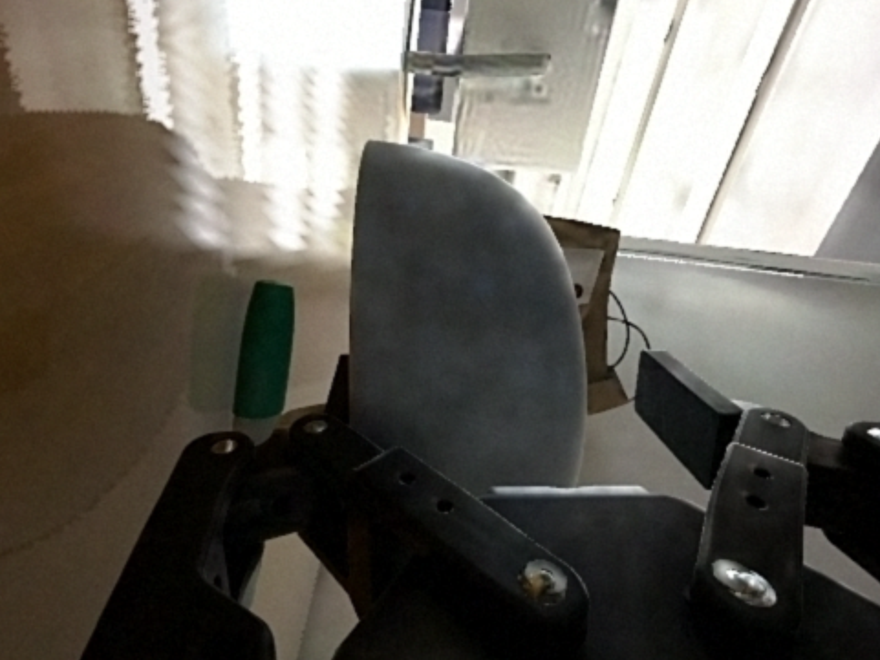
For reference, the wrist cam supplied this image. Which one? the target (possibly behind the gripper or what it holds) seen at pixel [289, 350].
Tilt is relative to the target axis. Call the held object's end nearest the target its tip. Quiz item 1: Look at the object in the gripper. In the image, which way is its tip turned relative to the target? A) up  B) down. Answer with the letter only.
B
